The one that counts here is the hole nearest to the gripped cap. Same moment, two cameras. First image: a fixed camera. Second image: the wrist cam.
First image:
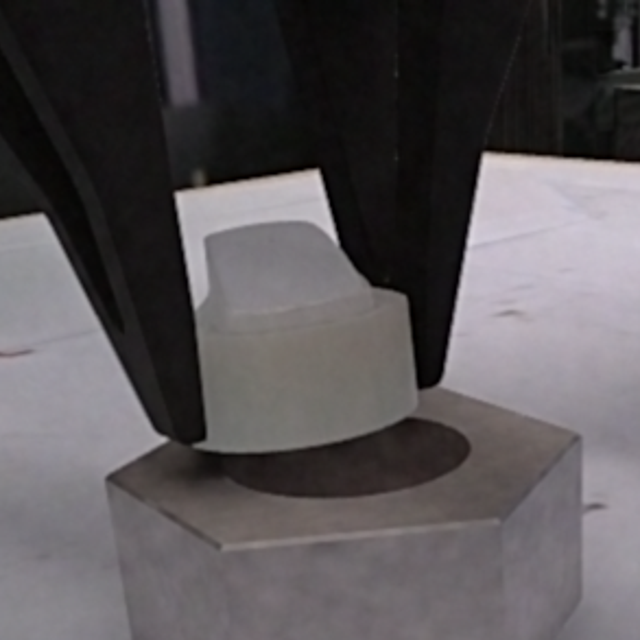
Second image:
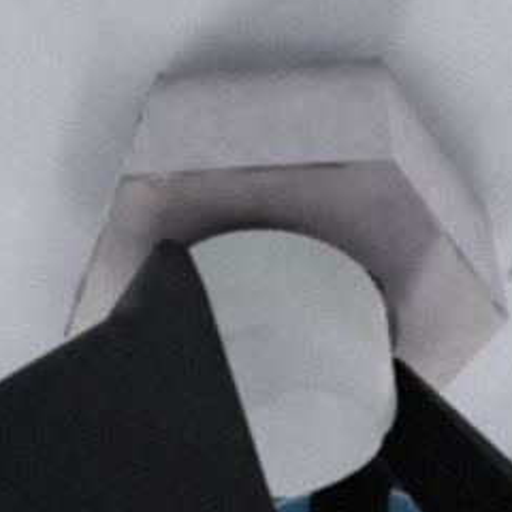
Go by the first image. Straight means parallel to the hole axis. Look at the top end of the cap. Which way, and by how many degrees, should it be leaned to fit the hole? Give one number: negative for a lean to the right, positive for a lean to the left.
-3.7°

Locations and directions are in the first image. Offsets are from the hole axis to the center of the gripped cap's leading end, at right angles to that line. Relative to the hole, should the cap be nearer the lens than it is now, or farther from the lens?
Nearer

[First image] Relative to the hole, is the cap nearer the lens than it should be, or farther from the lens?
Farther

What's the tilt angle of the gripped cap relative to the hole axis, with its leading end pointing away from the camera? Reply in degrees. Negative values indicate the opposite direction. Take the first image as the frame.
-3.5

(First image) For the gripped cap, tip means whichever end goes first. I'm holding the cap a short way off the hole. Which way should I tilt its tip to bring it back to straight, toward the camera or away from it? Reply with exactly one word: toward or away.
away
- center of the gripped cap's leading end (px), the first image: [301, 417]
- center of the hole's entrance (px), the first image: [347, 452]
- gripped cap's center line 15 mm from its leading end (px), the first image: [283, 305]
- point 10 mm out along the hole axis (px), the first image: [341, 380]
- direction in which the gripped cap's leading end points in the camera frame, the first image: [0.12, 0.92, 0.36]
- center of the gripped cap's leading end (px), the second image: [265, 328]
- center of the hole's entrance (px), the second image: [279, 331]
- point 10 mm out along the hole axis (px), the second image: [276, 388]
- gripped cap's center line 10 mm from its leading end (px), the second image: [261, 384]
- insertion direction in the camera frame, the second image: [0.03, -0.72, 0.70]
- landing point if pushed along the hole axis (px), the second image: [267, 302]
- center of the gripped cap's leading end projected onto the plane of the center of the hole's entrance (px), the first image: [304, 451]
